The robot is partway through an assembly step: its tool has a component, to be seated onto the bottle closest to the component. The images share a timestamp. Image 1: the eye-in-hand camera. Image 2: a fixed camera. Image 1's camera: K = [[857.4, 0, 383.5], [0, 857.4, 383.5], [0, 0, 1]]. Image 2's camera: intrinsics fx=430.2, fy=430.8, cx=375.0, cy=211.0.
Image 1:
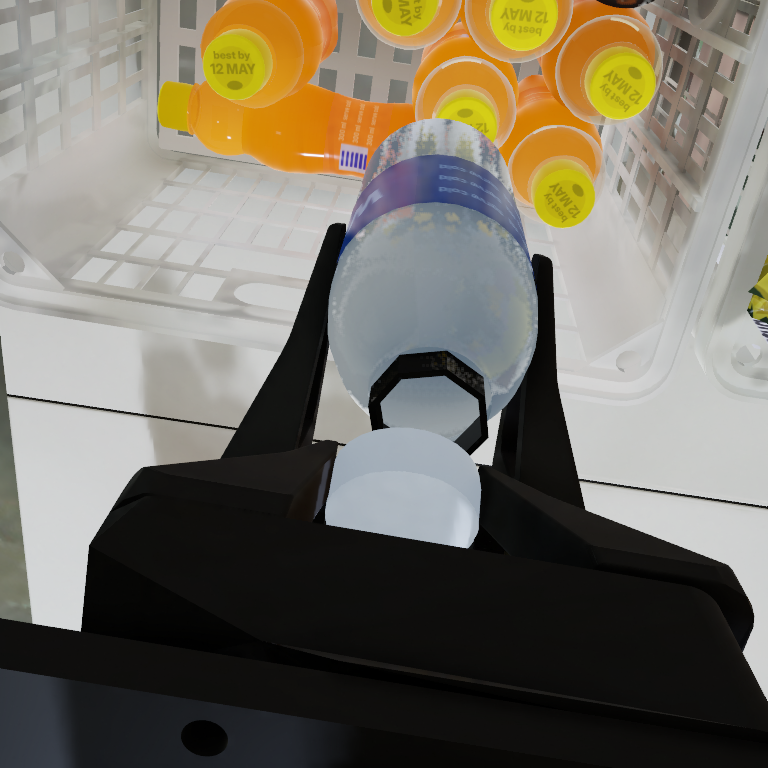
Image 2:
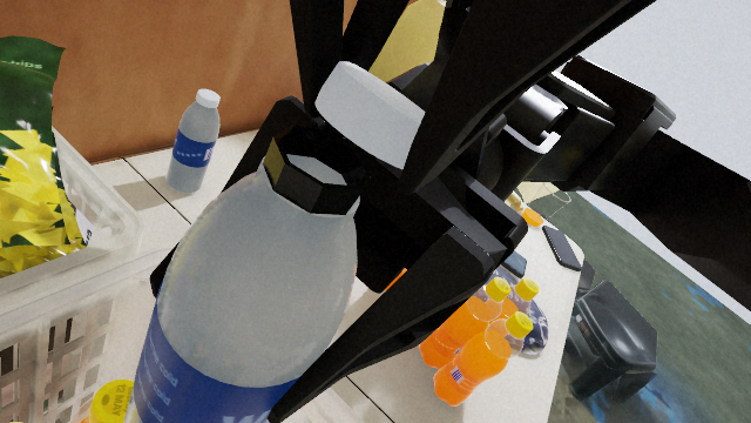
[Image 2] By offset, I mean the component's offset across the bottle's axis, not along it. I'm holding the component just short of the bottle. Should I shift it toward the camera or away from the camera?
I should shift it toward the camera.

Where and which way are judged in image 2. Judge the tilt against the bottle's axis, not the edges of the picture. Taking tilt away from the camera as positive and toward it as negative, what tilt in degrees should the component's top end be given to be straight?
-13.0°

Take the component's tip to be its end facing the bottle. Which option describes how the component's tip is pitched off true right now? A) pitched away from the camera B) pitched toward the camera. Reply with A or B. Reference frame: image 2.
B

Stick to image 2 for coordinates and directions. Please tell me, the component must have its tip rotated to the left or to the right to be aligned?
To the right.

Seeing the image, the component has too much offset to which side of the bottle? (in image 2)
The right

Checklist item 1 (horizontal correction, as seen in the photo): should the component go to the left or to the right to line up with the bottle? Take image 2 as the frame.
Left
